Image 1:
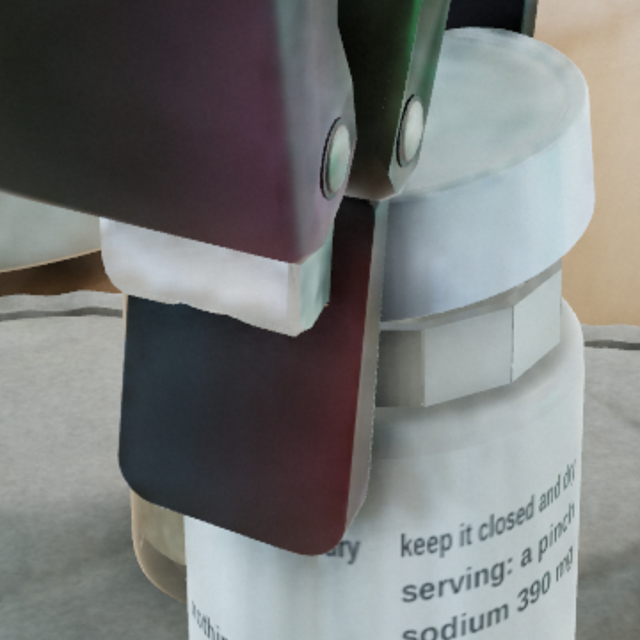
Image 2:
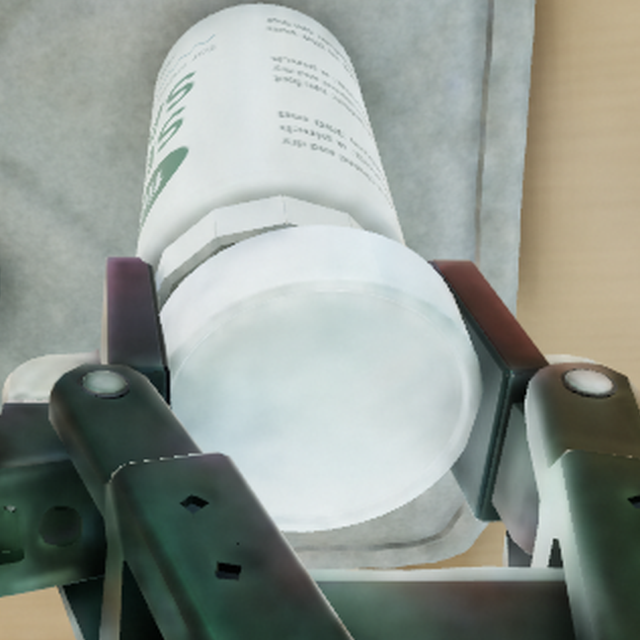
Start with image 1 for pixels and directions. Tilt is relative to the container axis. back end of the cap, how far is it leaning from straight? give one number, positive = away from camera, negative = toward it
-2°
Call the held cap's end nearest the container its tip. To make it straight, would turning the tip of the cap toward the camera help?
Yes
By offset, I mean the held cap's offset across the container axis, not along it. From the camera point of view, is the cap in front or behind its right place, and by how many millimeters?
In front, 3.6 mm
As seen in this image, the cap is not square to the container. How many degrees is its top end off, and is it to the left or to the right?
5 degrees, to the left
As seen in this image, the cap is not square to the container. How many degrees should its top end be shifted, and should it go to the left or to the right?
5 degrees, to the right
